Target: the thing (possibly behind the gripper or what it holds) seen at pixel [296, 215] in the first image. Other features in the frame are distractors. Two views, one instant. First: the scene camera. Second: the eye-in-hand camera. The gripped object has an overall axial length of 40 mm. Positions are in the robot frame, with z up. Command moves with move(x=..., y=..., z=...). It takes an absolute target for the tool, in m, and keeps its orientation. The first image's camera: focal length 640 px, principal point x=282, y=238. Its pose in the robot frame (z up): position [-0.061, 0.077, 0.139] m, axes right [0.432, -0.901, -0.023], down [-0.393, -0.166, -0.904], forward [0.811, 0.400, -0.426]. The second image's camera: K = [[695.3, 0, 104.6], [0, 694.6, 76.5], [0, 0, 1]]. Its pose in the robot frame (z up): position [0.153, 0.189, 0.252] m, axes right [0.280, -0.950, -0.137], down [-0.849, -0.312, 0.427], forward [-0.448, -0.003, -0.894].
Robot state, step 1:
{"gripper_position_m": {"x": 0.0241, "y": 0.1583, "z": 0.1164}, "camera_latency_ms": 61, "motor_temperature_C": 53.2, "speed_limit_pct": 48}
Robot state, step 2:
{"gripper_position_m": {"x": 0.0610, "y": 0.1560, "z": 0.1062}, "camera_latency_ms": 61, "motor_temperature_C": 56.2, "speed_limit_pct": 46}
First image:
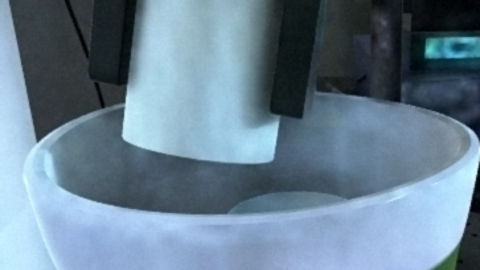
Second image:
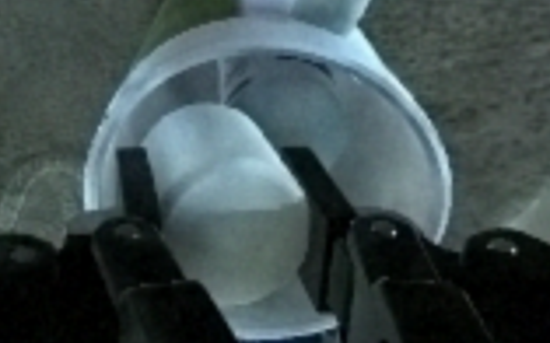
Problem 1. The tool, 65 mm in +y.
move(x=0.0610, y=0.2210, z=0.1062)
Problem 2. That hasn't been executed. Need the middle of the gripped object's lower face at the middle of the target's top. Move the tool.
move(x=0.0688, y=0.1352, z=0.0896)
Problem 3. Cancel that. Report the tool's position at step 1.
{"x": 0.0241, "y": 0.1583, "z": 0.1164}
